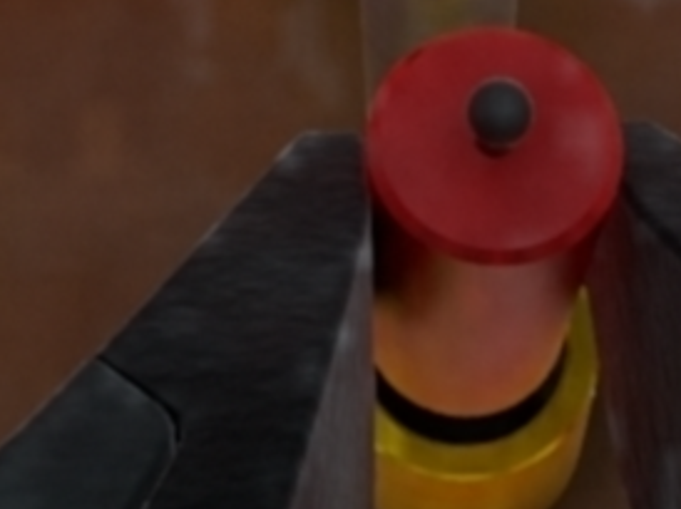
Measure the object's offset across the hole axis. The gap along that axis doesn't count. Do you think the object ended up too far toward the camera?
Yes

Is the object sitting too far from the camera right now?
No

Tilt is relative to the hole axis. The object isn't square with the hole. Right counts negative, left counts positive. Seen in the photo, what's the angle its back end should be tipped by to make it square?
2°

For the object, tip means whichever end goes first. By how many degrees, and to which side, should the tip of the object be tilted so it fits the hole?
2° to the right

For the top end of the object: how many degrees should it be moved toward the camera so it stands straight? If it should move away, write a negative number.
-3°
